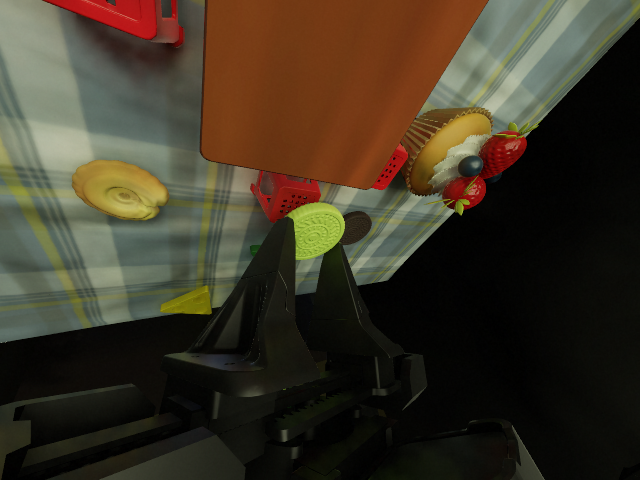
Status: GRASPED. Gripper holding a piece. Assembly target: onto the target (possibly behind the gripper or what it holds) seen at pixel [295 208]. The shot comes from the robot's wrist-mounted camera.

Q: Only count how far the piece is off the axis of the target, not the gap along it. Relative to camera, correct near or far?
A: Near
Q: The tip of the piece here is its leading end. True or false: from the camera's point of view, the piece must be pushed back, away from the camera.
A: False
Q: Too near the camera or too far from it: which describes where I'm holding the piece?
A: Too far from it.
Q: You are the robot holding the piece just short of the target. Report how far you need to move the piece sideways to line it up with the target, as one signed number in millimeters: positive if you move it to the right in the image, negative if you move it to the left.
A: -2.5 mm
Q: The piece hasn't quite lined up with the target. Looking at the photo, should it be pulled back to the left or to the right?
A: It should be pulled back to the left.
